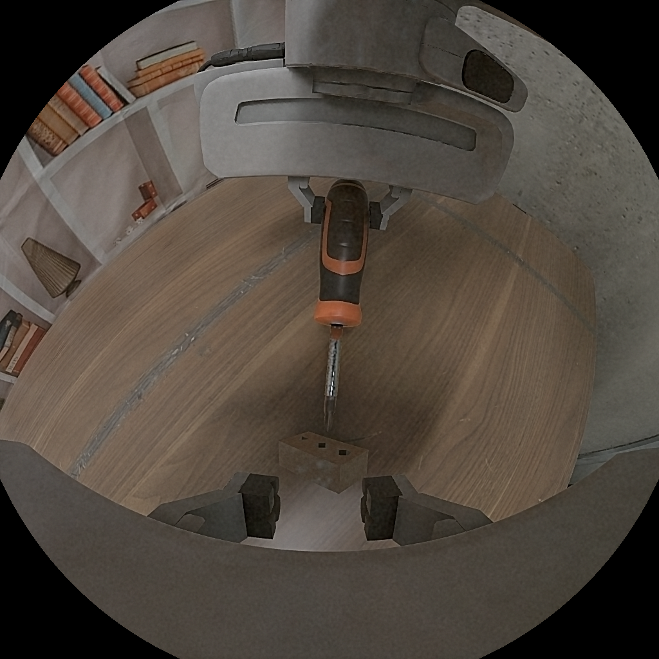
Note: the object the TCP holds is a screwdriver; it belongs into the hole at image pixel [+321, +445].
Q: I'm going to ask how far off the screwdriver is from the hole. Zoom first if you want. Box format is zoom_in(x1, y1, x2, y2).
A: zoom_in(270, 370, 370, 470)
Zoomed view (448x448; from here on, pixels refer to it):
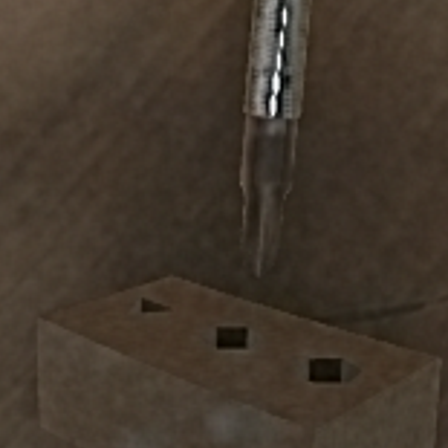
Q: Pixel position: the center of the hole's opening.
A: (232, 338)
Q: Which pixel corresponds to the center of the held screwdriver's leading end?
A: (257, 274)
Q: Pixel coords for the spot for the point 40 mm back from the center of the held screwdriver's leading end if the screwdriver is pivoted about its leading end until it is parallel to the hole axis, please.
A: (264, 11)
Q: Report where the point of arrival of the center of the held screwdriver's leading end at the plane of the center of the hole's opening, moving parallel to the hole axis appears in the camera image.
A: (256, 324)
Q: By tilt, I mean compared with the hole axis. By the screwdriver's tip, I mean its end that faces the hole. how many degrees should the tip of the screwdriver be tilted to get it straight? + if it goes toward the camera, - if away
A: -5°
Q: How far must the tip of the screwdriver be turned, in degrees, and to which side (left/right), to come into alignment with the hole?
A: 4 degrees, right
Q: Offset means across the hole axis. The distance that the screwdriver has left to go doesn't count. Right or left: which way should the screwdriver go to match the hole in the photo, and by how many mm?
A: Left, 3.5 mm
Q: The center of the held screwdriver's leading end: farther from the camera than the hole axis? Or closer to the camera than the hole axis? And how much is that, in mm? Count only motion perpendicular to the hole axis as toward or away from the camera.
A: farther, 5.7 mm
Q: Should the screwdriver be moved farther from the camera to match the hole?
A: No
